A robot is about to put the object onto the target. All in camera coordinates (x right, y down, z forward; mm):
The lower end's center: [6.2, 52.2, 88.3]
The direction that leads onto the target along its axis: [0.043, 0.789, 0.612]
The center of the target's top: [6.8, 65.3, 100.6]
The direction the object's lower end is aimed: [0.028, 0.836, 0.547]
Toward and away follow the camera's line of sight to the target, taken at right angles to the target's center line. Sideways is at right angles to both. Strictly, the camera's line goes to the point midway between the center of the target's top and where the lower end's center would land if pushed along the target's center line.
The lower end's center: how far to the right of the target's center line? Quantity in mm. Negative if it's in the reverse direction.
+0.2
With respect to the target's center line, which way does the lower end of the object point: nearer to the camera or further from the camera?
nearer
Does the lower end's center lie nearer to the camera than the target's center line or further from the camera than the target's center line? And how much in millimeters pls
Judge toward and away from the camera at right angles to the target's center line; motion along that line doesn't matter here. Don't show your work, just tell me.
1.7 mm nearer
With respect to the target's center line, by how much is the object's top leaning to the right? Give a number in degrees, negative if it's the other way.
+1
